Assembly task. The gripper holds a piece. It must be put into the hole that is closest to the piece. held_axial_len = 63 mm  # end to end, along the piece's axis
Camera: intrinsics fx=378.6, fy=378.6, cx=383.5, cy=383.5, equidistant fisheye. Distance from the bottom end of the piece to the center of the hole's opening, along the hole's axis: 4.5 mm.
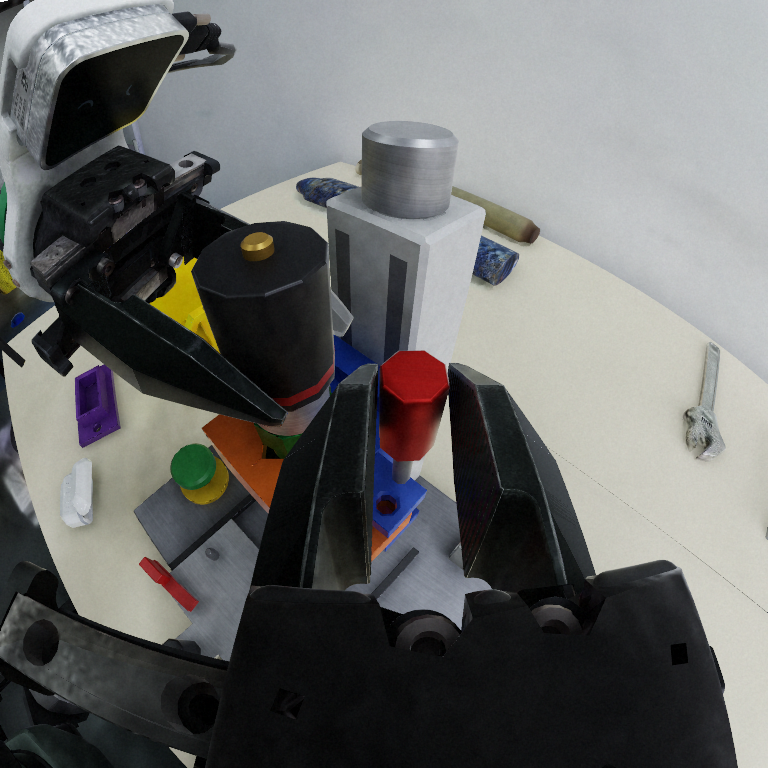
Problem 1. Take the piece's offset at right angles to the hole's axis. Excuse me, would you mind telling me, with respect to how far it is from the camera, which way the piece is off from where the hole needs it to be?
Too far from the camera

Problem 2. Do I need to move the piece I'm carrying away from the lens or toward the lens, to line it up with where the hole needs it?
I need to move it toward the lens.

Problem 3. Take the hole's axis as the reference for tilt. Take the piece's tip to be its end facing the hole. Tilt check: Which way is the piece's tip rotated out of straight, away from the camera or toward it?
The tip is rotated 3° away from the camera.

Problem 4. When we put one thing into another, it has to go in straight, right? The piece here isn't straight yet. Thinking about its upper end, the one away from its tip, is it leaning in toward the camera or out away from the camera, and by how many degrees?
In toward the camera, 3 degrees.
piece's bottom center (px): [399, 480]
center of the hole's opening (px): [386, 503]
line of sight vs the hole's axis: 21 degrees
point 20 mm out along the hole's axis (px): [389, 481]
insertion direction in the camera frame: [-0.04, 0.62, 0.78]
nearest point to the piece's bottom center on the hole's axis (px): [387, 498]
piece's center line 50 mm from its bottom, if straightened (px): [415, 399]
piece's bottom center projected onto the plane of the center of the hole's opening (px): [399, 485]
